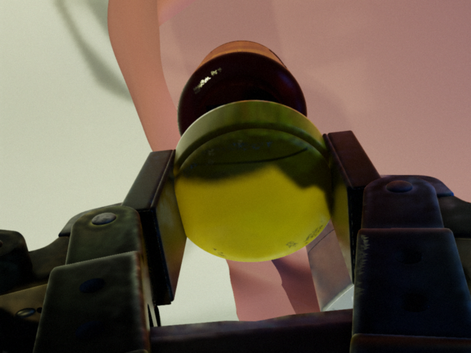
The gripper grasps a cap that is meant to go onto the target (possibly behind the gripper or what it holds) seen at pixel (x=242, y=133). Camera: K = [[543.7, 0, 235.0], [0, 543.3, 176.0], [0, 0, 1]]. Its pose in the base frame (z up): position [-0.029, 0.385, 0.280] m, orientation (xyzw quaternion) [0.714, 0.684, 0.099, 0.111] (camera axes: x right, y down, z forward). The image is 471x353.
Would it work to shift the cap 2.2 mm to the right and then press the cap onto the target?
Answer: No. That move goes the wrong way. Tilt the cap's rear end 3° to the left and 19° toward the top of the picture, pivoting on its leading end. Shift the cap 2.2 mm to the left. Then slide it straight on.

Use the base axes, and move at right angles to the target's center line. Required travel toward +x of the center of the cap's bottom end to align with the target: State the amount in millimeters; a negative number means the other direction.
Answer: -0.4

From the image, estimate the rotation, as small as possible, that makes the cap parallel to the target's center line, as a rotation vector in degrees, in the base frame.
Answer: [2, -19, 0]

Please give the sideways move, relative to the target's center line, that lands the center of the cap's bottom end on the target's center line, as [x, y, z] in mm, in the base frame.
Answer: [-0.4, -2.2, 0.0]

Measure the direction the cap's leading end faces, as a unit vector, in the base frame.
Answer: [-0.33, -0.03, -0.94]
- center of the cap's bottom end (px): [251, 169]
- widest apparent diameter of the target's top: 97 px
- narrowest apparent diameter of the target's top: 93 px
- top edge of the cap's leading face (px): [253, 99]
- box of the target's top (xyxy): [194, 85, 289, 178]
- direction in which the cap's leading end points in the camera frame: [-0.04, -0.59, 0.80]
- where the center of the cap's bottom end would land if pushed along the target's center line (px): [248, 133]
